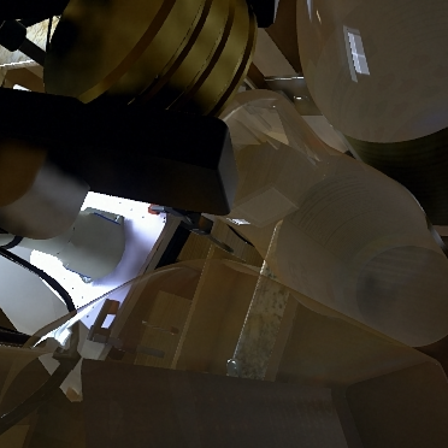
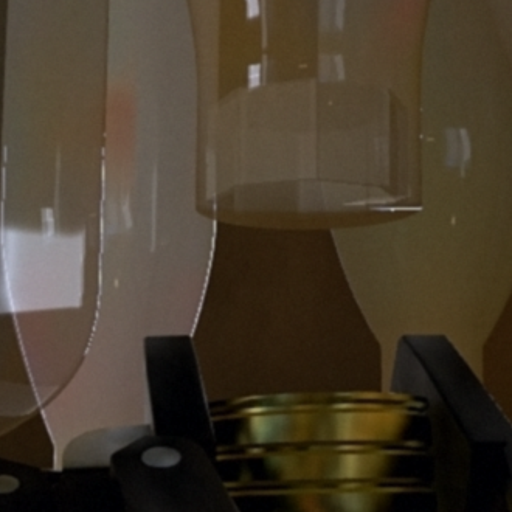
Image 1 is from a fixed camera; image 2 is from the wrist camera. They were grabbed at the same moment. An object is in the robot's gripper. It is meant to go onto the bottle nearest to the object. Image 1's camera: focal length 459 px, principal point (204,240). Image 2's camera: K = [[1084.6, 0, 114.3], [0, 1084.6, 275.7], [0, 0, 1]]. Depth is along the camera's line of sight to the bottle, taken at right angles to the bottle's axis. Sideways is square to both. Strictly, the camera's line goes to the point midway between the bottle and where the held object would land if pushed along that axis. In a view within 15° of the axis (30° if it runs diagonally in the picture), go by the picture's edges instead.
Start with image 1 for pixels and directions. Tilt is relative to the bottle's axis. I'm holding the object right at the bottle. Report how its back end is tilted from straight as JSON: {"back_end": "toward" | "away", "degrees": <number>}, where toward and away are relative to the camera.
{"back_end": "away", "degrees": 5}
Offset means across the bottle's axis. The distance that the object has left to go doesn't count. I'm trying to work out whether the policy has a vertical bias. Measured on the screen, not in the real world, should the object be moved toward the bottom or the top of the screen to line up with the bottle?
Bottom
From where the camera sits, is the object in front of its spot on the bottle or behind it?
in front
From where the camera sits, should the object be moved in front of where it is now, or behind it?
behind
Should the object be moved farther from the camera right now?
Yes
